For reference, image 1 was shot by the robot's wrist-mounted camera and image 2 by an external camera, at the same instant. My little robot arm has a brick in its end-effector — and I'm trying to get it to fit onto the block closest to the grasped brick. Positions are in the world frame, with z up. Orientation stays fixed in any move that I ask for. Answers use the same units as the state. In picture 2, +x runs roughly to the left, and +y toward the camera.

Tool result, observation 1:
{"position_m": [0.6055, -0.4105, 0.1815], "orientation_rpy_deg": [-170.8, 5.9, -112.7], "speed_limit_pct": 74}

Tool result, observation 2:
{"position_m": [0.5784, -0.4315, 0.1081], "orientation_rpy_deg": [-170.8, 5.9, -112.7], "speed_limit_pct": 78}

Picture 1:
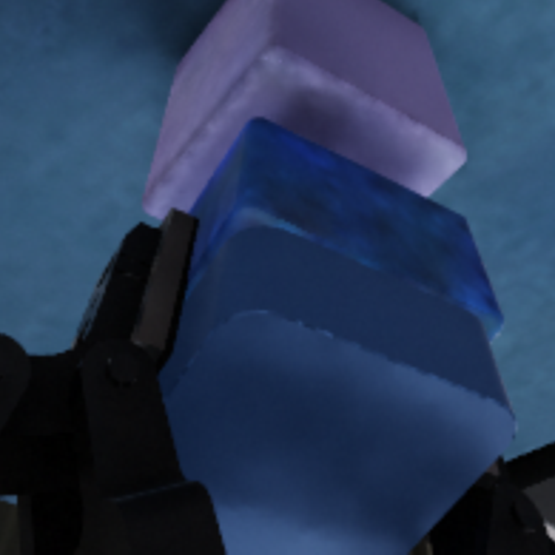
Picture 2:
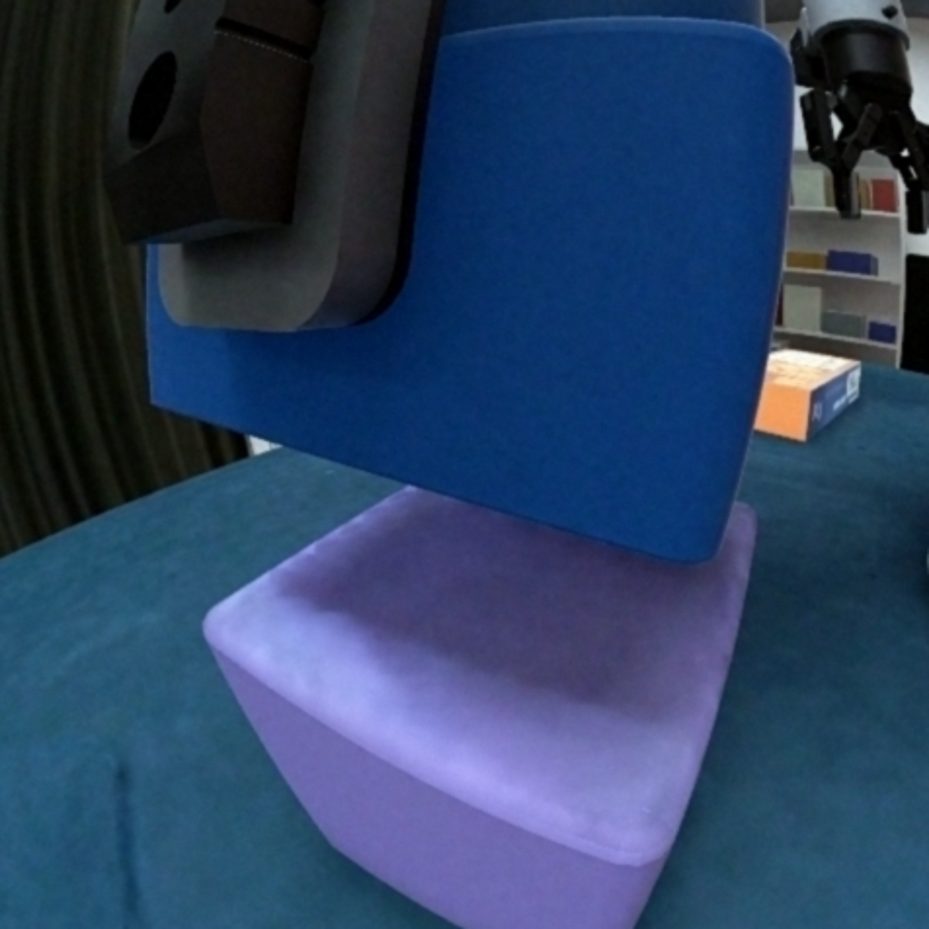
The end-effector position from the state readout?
[0.5784, -0.4315, 0.1081]
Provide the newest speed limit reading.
78%
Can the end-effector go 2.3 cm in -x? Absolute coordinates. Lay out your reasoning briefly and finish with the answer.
Now at [0.5784, -0.4315, 0.1081]
Move by [-0.0230, 0.0000, 0.0000]
x: 0.5784 - 0.0230 = 0.5554
y: -0.4315 + 0.0000 = -0.4315
z: 0.1081 + 0.0000 = 0.1081
=> [0.5554, -0.4315, 0.1081]
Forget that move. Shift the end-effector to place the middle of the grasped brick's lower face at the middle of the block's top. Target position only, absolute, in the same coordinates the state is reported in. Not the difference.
[0.5781, -0.4303, 0.0839]
